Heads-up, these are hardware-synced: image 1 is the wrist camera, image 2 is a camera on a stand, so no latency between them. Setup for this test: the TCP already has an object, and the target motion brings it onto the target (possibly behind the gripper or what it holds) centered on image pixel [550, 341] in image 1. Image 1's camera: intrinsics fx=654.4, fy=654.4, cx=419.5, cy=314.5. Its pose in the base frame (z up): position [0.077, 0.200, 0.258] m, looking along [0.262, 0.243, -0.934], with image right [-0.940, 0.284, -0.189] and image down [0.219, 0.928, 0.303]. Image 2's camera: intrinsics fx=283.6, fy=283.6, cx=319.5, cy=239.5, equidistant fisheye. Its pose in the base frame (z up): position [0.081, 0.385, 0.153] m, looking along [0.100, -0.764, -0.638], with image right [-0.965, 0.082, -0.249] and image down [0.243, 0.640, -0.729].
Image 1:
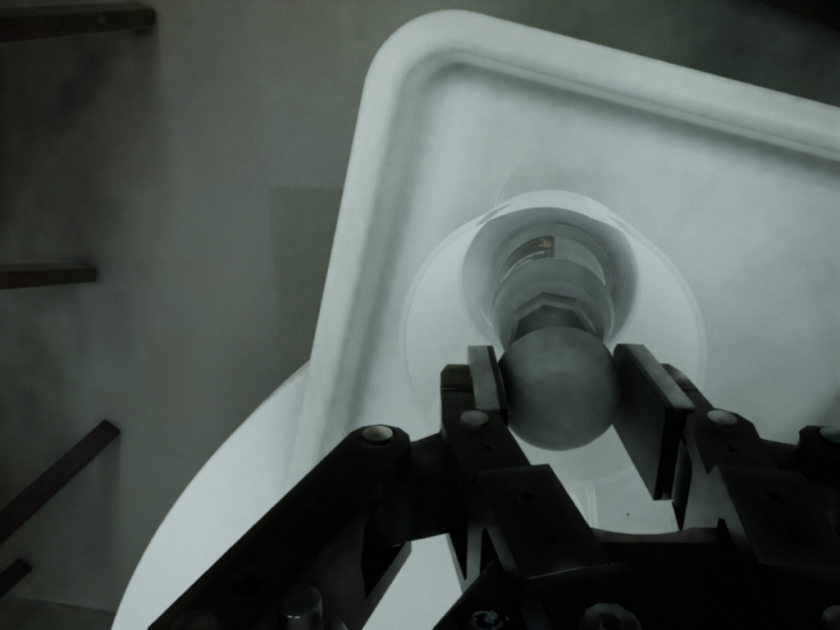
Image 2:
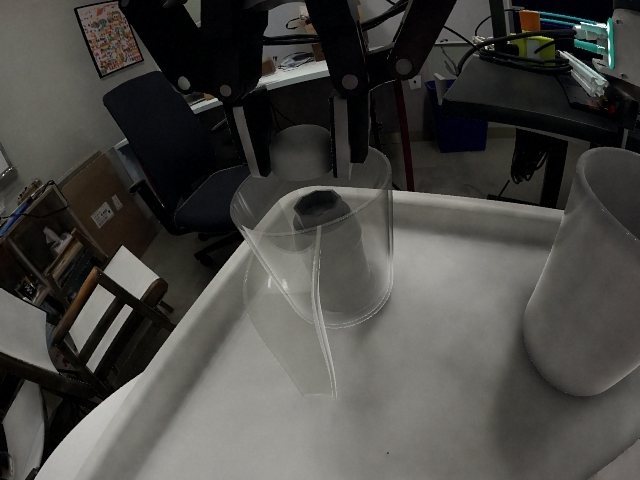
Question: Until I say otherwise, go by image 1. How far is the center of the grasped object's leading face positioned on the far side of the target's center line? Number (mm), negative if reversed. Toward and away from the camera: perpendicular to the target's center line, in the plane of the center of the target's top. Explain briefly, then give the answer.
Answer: Image 1: leading end at [554, 381], target at [550, 341]
Image 2: leading end at [304, 159], target at [316, 202]
Let g be the gap along the axis, d the offset away from image 1's camera, and s the offset to the right in image 1
s ≈ 0.9 mm
In image 1 it looks 10.2 mm out along the axis: 0.34 g + 0.94 d - 0.01 s = 10.2
In image 2 it looks 20.4 mm out along the axis: 0.85 g - 0.51 d - 0.17 s = 20.4
Solving: g = 25.2 mm, d = 1.7 mm
Final answer: 1.7
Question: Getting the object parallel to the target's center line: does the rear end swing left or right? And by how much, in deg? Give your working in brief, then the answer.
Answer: Leading end at [554, 381]
10 mm back along its center line: [561, 403]
If it were straight, that would be at [554, 398]
The difference has a component of 7.3 px right
At about 4.28 px/mm, that's 7.3 / 4.28 = 1.7 mm
Its rear end leans asin(1.7 / 10) = 10° that way, so its leading end points left
Final answer: Left, 10°
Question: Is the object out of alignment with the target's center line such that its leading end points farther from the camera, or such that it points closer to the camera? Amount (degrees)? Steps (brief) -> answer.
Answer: Leading end at [554, 381]
10 mm back along its center line: [561, 403]
If it were straight, that would be at [554, 398]
The difference has a component of 5.1 px farther from the camera
At about 3.83 px/mm, that's 5.1 / 3.83 = 1.3 mm
Its rear end leans asin(1.3 / 10) = 7° that way, so its leading end points closer to the camera
Final answer: Closer, 7°
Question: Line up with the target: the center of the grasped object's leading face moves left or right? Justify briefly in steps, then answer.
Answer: Leading end at [554, 381], target at [550, 341]
Gap along the axis ≈ 25.4 mm
Pushed straight on, it lands at [554, 346]
Its miss has a component of 3.3 px right
Scale that way ≈ 3.53 px/mm
Offset = 3.3 / 3.53 = 0.9 mm
Final answer: Left
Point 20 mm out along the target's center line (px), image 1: [550, 367]
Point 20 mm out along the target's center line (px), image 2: [306, 168]
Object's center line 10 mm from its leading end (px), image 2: [300, 141]
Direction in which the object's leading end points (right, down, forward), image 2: [0.10, 0.64, 0.77]
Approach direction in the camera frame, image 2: [0.25, 0.73, 0.64]
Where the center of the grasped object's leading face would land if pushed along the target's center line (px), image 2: [318, 204]
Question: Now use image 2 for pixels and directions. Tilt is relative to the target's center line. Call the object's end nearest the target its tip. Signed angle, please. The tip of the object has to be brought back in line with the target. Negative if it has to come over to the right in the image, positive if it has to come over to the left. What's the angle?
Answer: -7°
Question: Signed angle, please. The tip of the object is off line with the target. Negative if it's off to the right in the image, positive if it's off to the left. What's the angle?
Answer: 7°
